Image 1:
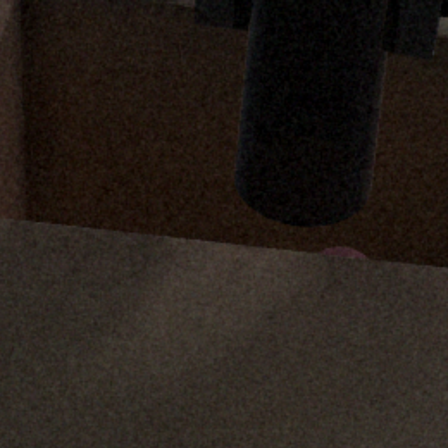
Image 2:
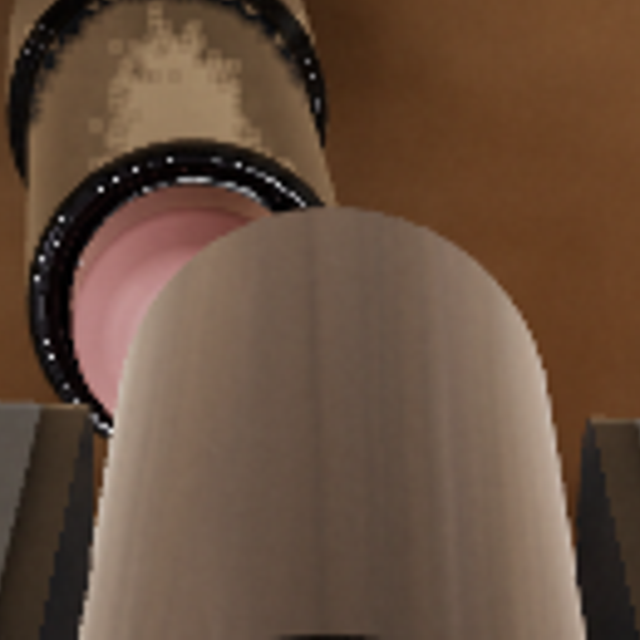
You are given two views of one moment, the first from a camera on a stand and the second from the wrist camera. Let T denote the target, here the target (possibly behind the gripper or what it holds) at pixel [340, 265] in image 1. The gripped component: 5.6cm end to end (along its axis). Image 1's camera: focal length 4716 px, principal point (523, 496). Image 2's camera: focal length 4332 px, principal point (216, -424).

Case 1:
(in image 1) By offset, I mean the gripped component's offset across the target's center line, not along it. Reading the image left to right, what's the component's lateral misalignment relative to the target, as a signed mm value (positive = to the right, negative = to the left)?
-5 mm
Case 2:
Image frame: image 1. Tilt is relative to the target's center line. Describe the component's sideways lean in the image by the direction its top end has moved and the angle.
Right, 3.4°
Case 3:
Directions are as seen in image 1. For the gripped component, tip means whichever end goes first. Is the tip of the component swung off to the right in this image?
No.
